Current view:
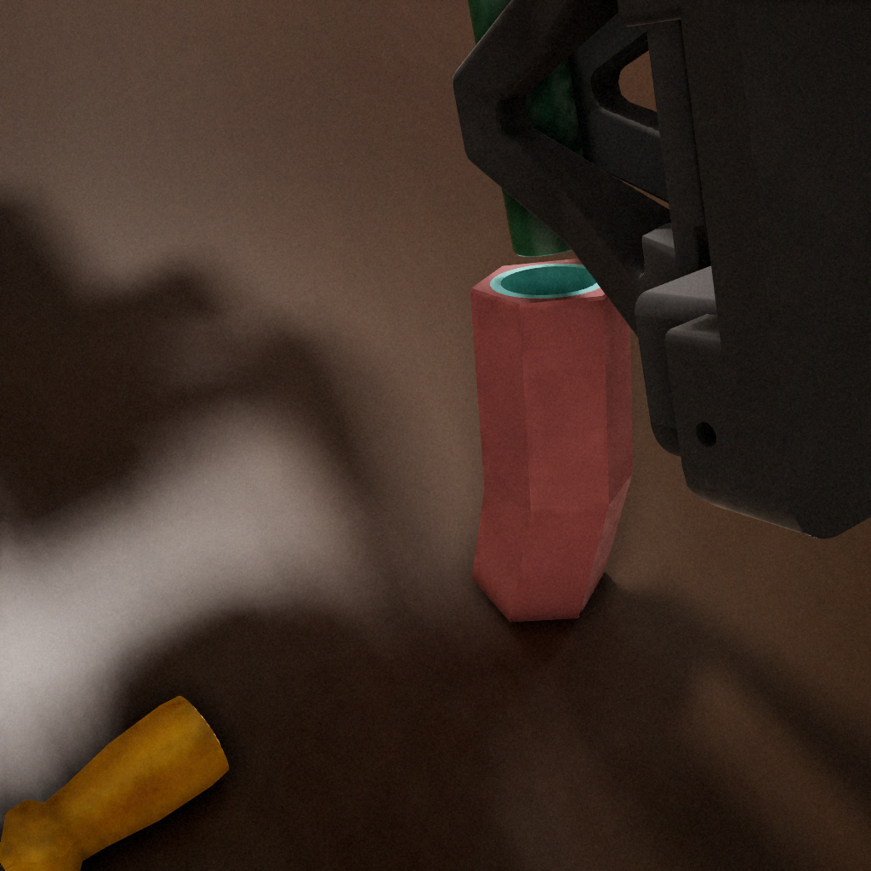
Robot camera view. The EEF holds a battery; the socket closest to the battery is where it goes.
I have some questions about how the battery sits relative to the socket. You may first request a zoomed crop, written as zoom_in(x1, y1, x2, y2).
zoom_in(420, 40, 720, 340)
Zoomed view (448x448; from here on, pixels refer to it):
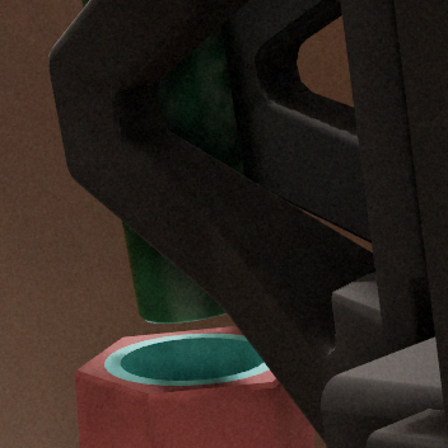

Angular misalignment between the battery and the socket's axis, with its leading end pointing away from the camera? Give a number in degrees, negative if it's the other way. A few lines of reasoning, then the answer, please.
If it were straight, the battery would be seen about 75° from end-on
It's seen about 78° from end-on
Its back end leans 78 - 75 = 3° farther from the camera, so its leading end points closer to the camera
So: -3

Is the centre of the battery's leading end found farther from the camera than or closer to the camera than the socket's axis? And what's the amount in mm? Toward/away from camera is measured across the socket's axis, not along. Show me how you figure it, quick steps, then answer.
Leading end at (201, 308), socket at (193, 358)
Gap along the axis ≈ 5.1 mm
Pushed straight in, it lands at (203, 351)
Its miss has a component of 5.9 px farther from the camera
Scale that way ≈ 2.51 px/mm
Offset = 5.9 / 2.51 = 2.4 mm
So: farther, 2.4 mm

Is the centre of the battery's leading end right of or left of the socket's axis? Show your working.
Leading end at (201, 308), socket at (193, 358)
Gap along the axis ≈ 5.1 mm
Pushed straight in, it lands at (203, 351)
Its miss has a component of 9.9 px right
Scale that way ≈ 8.88 px/mm
Offset = 9.9 / 8.88 = 1.1 mm
So: right

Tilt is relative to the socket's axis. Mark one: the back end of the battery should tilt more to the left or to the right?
right
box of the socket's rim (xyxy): [120, 337, 267, 380]
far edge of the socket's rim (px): (193, 338)
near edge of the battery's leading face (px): (201, 321)
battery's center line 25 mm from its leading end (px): (163, 83)
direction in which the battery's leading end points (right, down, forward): [0.20, 0.92, 0.33]
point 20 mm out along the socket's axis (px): (185, 180)
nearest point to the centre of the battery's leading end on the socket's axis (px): (191, 314)
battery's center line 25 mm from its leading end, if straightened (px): (191, 81)
